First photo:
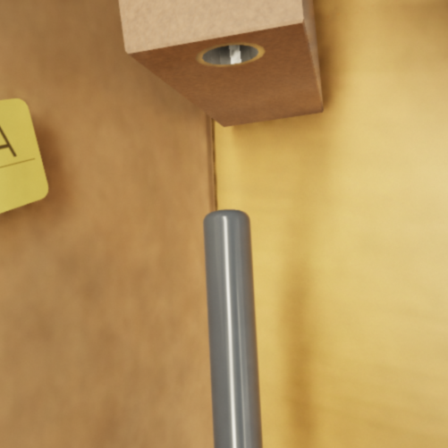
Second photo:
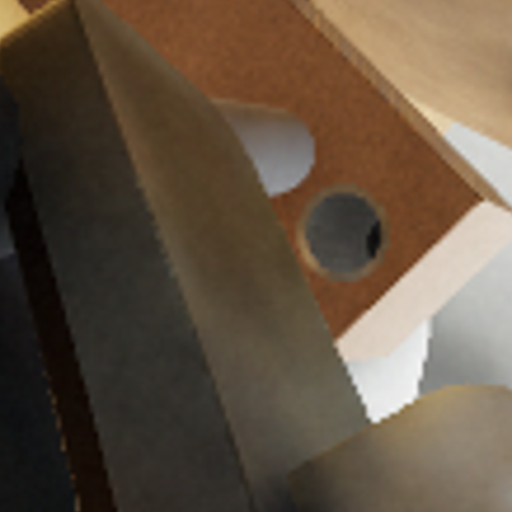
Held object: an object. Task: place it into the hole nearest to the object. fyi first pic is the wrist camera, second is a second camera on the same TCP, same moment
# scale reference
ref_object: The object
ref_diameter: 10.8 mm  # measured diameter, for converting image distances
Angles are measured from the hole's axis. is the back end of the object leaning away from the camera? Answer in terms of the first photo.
no
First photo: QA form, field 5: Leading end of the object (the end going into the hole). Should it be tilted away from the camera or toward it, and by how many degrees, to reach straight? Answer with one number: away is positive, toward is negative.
-11.4°
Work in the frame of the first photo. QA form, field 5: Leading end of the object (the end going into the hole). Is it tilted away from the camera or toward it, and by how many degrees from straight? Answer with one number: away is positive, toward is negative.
11.4°
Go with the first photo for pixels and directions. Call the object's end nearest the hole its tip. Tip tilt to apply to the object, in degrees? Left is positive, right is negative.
+3.3°
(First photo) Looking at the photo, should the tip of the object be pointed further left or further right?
It should be pointed further left.
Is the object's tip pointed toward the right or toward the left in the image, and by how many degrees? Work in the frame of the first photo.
Toward the right, 3.3°
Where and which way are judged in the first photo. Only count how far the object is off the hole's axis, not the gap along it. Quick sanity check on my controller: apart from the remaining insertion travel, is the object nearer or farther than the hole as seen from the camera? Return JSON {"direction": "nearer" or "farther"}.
{"direction": "farther"}
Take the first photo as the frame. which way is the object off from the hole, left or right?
left
